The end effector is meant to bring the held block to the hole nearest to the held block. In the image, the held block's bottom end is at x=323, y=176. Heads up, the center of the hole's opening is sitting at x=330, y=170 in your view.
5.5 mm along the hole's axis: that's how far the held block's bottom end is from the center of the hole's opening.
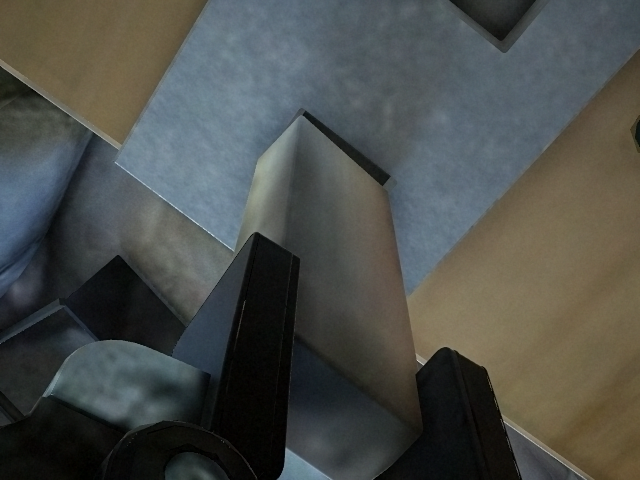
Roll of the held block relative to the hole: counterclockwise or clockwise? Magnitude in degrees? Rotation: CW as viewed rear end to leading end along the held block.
Clockwise, 8°
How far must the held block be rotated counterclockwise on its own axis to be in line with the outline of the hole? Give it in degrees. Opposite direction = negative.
8
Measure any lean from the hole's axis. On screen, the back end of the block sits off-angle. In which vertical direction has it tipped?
Down
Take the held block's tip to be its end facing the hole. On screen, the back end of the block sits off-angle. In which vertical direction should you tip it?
Up
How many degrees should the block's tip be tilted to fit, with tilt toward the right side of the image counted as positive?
11°
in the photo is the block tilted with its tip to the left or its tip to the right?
left
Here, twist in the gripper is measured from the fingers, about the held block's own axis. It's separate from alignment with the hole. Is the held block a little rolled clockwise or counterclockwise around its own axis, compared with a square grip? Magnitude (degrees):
Clockwise, 9°
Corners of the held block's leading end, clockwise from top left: x=301, y=113, x=389, y=191, x=344, y=234, x=256, y=159
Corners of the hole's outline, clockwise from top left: x=301, y=106, x=398, y=182, x=357, y=231, x=263, y=159
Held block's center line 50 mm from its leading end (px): x=319, y=301
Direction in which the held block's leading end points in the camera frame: [0.02, -0.47, 0.88]
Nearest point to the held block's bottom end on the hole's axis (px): x=325, y=177
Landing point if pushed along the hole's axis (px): x=328, y=169
